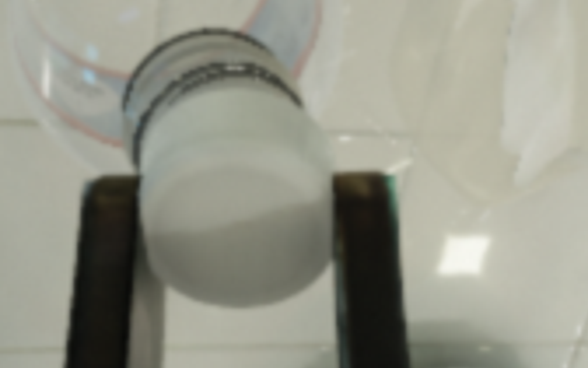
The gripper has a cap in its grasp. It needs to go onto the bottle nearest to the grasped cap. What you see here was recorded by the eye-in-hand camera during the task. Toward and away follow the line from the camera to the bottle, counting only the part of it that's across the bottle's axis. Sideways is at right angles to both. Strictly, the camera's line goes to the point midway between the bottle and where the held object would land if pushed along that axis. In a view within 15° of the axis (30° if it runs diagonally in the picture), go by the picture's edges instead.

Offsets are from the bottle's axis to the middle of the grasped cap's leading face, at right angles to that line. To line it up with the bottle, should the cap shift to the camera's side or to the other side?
the other side

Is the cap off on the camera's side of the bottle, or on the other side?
the camera's side

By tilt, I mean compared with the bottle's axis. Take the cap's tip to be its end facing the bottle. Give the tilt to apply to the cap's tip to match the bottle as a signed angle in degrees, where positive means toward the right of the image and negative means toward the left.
-14°

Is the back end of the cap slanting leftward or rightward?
It slants leftward.

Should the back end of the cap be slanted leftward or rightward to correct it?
It should be slanted rightward.
